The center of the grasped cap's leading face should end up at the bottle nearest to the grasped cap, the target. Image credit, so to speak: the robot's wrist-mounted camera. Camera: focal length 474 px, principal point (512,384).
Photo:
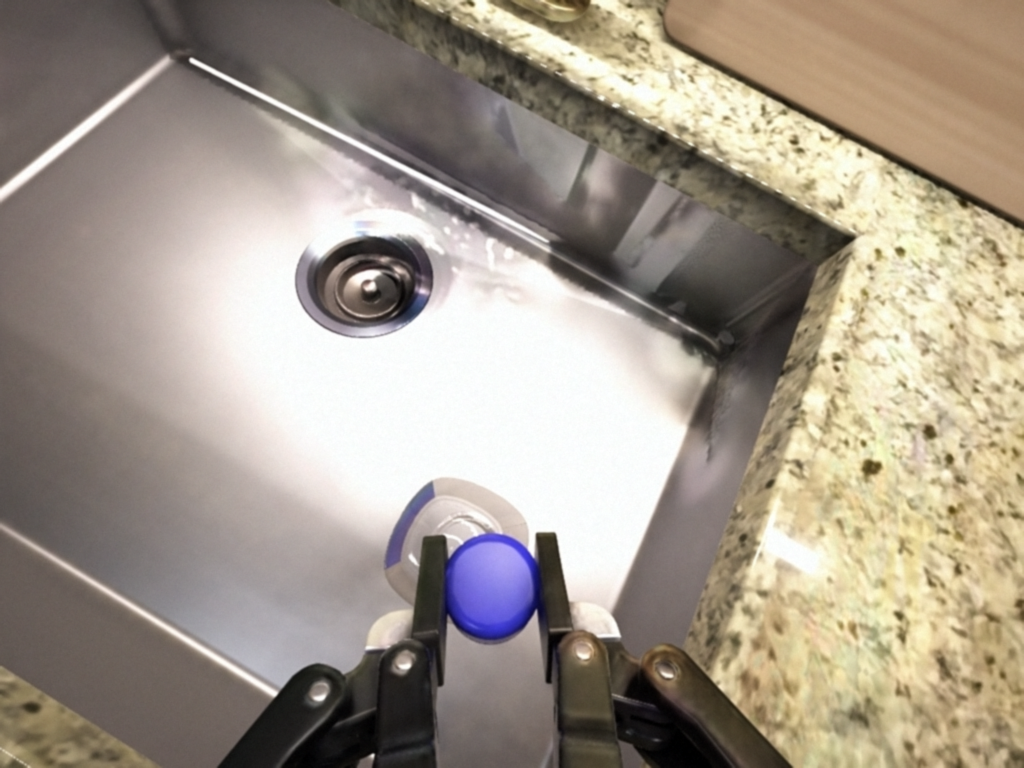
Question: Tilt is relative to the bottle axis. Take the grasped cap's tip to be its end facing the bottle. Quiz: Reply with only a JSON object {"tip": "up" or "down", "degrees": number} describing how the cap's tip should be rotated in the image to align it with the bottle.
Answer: {"tip": "up", "degrees": 15}

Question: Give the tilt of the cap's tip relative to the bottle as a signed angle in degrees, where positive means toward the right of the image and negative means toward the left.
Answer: +5°

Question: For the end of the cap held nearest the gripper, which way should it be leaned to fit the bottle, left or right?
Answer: right

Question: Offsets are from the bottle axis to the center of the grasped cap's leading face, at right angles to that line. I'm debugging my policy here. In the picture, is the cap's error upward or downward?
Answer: Downward

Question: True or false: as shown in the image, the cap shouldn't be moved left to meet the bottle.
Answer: False

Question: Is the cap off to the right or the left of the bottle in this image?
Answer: The right
